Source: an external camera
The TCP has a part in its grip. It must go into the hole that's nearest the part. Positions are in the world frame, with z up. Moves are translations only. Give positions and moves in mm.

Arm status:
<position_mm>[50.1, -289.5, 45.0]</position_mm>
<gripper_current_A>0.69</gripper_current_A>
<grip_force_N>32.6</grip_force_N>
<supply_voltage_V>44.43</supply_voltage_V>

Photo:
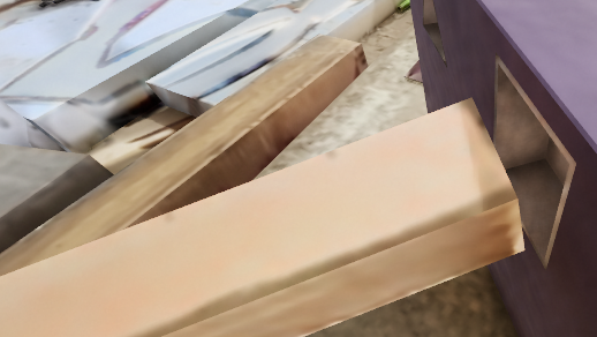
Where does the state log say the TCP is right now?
[50.1, -289.5, 45.0]
